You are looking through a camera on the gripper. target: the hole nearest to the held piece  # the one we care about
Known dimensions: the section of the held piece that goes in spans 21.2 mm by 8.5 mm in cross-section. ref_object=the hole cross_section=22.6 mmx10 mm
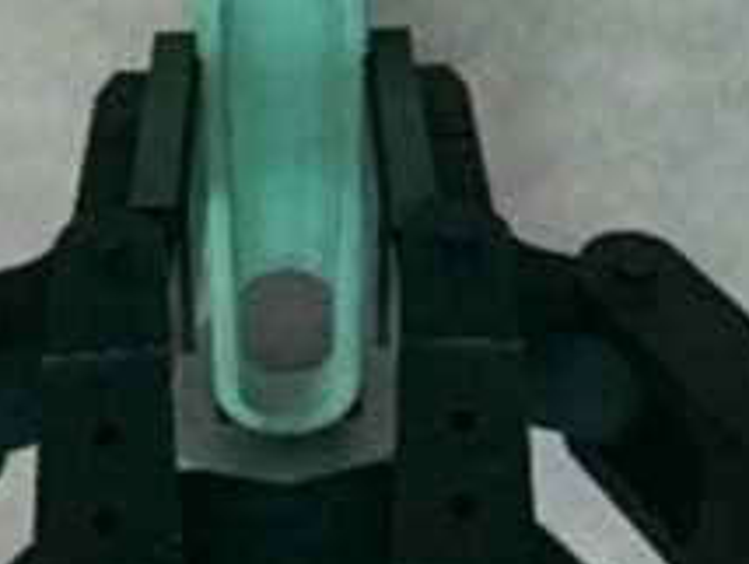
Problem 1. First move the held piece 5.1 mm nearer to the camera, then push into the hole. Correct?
Not yet. That move goes the wrong way. Shift the held piece 5.1 mm further from the camera. Then push it straight in.

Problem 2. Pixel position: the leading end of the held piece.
(288, 413)

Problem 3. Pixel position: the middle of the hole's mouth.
(288, 393)

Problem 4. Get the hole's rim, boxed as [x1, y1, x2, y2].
[211, 365, 363, 423]

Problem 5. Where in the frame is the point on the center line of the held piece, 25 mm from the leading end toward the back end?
(286, 286)

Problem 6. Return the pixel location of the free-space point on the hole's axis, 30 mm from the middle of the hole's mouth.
(280, 245)

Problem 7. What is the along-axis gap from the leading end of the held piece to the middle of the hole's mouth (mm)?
1.8

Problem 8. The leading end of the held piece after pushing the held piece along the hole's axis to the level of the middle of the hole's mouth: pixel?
(288, 421)
